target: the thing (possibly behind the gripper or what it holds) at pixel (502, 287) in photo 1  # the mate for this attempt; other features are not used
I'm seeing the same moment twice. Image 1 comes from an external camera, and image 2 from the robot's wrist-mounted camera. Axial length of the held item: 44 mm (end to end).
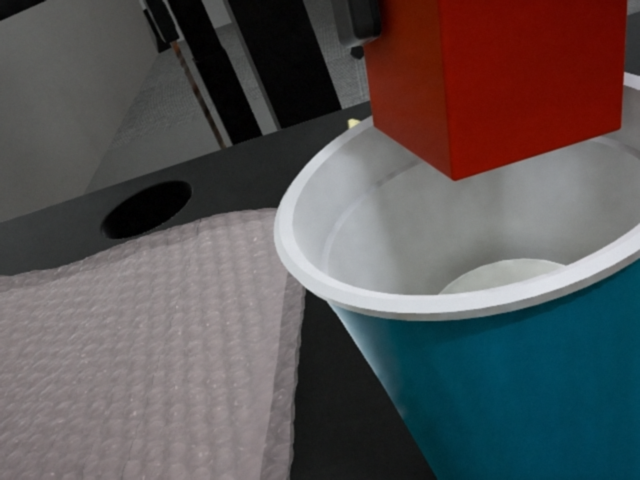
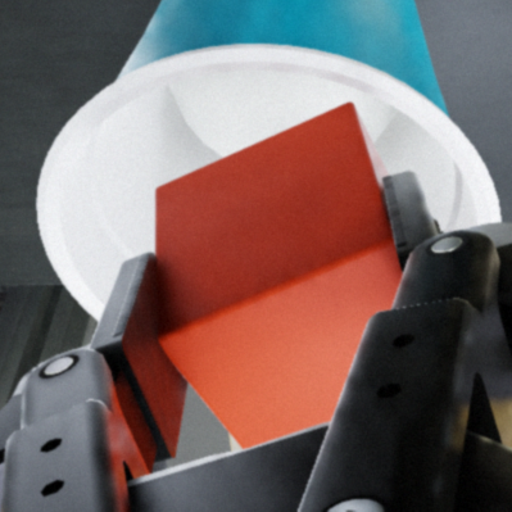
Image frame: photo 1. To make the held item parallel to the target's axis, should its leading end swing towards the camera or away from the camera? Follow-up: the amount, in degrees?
Away, 5°
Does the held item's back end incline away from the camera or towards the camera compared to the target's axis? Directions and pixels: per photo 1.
Away
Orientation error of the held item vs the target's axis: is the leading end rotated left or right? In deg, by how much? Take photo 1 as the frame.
Left, 9°
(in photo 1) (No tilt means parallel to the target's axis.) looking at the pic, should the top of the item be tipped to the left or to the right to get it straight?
left
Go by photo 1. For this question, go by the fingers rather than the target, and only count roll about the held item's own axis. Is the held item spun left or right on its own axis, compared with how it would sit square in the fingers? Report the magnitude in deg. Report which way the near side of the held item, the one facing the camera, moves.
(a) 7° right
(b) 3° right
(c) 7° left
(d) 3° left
a
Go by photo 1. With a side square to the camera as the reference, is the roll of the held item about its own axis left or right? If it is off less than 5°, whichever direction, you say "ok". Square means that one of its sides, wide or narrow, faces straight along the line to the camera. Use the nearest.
Right
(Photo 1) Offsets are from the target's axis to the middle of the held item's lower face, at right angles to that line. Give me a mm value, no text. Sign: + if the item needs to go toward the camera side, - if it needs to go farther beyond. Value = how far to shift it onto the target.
9.6
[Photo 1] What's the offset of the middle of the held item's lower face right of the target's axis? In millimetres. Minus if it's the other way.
+6.0
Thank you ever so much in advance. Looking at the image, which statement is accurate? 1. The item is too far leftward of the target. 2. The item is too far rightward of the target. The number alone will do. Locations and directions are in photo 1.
2
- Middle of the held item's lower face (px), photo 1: [488, 129]
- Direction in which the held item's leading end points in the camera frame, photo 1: [0.16, 0.86, 0.48]
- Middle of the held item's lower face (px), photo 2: [296, 219]
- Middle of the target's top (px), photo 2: [280, 129]
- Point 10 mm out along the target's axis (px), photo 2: [277, 154]
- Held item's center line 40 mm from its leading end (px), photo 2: [321, 355]
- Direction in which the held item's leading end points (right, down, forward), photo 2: [-0.13, -0.60, 0.79]
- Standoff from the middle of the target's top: 42.9 mm
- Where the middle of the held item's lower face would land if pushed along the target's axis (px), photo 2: [305, 99]
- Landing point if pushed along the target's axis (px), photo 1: [518, 261]
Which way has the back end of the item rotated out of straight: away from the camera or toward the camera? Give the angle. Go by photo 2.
Toward the camera, 6°
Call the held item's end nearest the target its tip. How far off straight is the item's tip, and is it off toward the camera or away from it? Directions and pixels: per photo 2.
6°, away from the camera
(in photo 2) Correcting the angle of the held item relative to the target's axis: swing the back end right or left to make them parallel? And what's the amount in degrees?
Left, 9°
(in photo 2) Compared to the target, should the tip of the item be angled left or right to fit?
Right.
